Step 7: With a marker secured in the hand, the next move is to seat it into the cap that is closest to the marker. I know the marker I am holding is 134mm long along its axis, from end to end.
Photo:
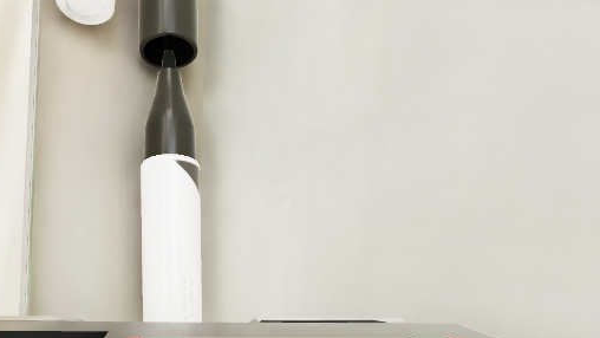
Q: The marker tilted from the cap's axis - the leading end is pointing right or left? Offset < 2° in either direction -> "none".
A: none
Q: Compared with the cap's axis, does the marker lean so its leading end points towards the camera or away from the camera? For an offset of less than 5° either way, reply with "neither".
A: neither
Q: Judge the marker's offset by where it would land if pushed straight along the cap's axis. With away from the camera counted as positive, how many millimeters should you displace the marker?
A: 2.8 mm
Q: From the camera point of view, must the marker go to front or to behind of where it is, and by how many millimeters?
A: To behind, 2.8 mm
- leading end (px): (168, 49)
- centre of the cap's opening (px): (168, 52)
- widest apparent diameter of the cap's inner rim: 50 px
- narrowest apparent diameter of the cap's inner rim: 31 px
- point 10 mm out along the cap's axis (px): (169, 85)
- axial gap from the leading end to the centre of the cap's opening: 0.8 mm
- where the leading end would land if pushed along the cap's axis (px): (168, 46)
